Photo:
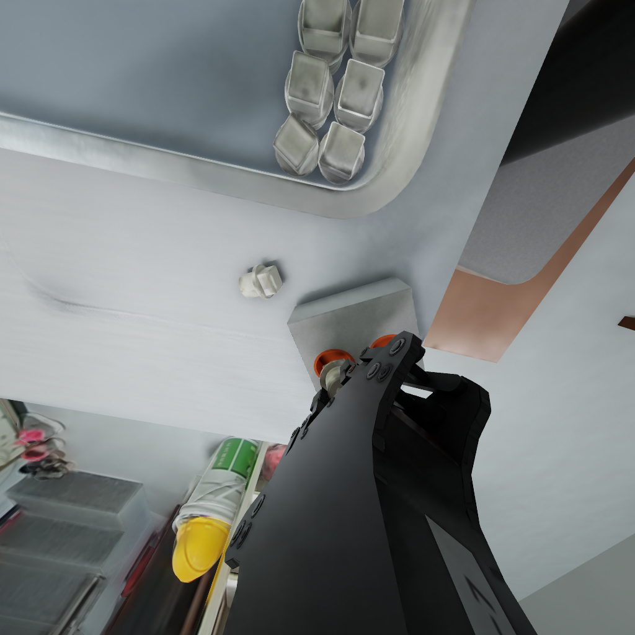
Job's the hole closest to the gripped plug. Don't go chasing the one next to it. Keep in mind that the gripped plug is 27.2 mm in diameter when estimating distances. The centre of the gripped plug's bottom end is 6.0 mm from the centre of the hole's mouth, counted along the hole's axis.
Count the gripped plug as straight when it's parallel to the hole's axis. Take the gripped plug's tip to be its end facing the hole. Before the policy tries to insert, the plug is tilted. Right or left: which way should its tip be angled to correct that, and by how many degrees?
Right, 7 degrees
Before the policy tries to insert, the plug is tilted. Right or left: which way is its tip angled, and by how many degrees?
Left, 7 degrees
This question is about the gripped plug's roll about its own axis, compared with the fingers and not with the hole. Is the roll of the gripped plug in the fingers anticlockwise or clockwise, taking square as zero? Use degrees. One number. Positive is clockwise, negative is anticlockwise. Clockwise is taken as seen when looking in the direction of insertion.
30
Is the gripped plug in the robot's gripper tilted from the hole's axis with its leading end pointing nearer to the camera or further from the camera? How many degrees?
14° further
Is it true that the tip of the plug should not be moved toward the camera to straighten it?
No
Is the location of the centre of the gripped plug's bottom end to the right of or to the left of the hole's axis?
right
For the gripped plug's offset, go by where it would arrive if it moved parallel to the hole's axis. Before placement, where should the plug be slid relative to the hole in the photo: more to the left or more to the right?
It should be slid more to the left.
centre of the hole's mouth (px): (334, 366)
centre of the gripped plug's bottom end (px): (336, 371)
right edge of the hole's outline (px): (353, 366)
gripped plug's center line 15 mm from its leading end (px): (340, 381)
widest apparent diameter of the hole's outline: 37 px
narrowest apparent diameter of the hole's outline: 31 px
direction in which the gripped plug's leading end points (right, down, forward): [-0.05, -0.16, 0.99]
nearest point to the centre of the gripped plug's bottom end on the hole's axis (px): (334, 371)
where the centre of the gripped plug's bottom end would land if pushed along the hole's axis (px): (336, 366)
